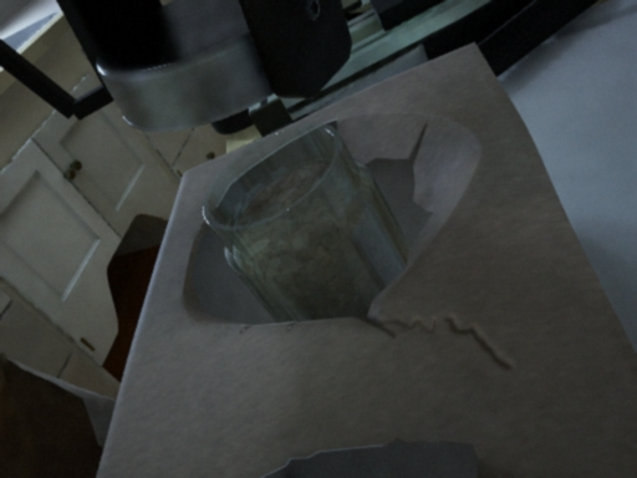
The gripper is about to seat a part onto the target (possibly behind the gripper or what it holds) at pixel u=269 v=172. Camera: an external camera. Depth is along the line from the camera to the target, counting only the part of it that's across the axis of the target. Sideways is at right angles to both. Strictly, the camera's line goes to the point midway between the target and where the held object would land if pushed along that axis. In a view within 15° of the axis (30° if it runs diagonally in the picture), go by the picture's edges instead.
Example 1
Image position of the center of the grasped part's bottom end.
(218, 76)
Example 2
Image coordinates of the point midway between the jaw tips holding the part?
(229, 87)
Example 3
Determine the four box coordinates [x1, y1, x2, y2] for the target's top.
[201, 122, 341, 230]
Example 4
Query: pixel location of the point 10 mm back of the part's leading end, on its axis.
(199, 33)
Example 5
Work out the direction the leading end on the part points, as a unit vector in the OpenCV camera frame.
[0.29, 0.73, 0.62]
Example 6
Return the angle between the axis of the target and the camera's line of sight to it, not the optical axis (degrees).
62
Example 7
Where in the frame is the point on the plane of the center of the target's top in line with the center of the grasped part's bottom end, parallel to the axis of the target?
(276, 165)
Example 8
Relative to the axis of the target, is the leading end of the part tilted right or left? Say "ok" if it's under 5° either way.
Left
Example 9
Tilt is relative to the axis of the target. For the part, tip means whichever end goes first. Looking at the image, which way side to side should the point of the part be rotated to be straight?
Right
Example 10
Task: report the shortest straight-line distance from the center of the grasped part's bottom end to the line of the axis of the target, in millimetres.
2.9
